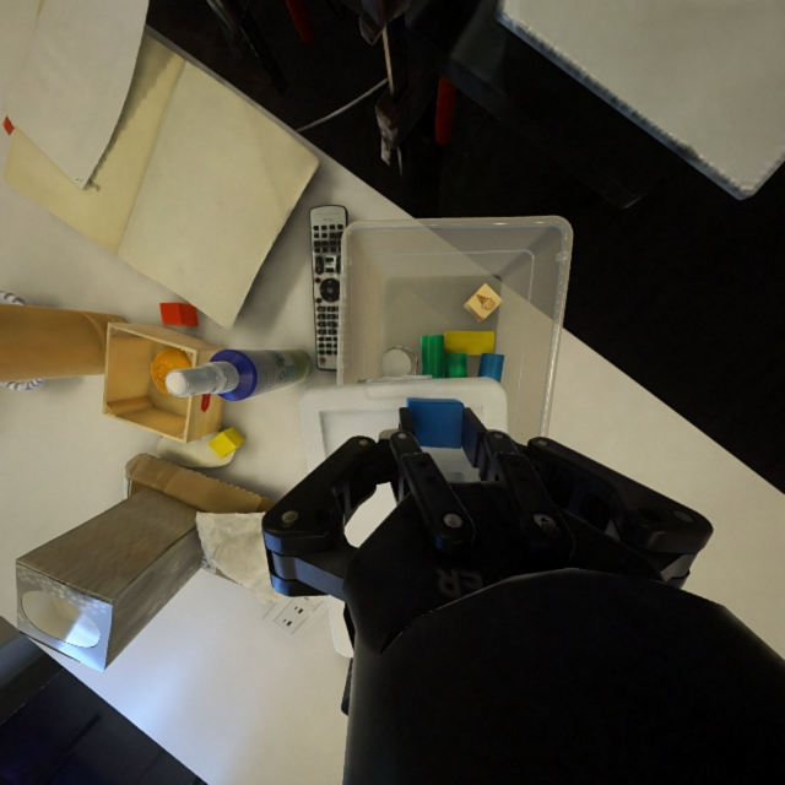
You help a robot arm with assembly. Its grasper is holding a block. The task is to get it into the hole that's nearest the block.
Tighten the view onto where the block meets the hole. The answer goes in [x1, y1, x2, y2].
[390, 370, 520, 500]
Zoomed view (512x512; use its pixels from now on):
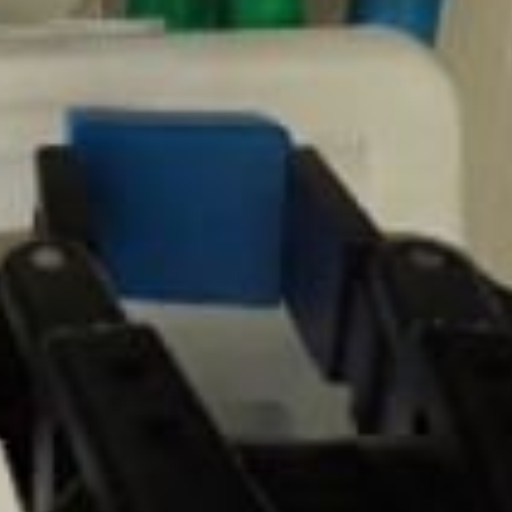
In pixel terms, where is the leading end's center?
[163, 288]
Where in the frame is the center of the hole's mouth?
[198, 426]
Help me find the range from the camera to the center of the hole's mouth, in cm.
18.5 cm
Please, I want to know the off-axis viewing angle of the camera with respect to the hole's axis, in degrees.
62 degrees
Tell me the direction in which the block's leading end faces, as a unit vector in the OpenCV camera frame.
[-0.02, 0.99, 0.14]
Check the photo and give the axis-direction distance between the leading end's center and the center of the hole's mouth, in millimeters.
22 mm
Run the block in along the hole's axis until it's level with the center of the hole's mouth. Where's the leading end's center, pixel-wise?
[158, 408]
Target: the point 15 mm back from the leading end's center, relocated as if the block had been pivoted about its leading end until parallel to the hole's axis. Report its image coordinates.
[167, 203]
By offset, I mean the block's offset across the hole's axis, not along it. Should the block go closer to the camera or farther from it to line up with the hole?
Closer
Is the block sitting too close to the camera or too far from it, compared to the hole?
Too far
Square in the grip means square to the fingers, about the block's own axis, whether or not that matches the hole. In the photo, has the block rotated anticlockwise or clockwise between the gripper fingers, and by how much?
It has rotated 7° clockwise between the fingers.
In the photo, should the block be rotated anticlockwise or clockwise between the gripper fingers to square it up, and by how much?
It should be rotated 7° anticlockwise between the fingers.
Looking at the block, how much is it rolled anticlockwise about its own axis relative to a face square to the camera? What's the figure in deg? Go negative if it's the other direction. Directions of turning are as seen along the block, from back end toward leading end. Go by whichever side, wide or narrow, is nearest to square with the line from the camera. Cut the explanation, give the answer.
+4
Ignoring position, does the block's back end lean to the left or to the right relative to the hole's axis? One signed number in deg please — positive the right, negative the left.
0
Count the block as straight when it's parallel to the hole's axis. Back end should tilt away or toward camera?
toward
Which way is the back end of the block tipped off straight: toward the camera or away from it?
The back end is tipped away from the camera.
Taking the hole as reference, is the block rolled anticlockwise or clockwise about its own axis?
clockwise
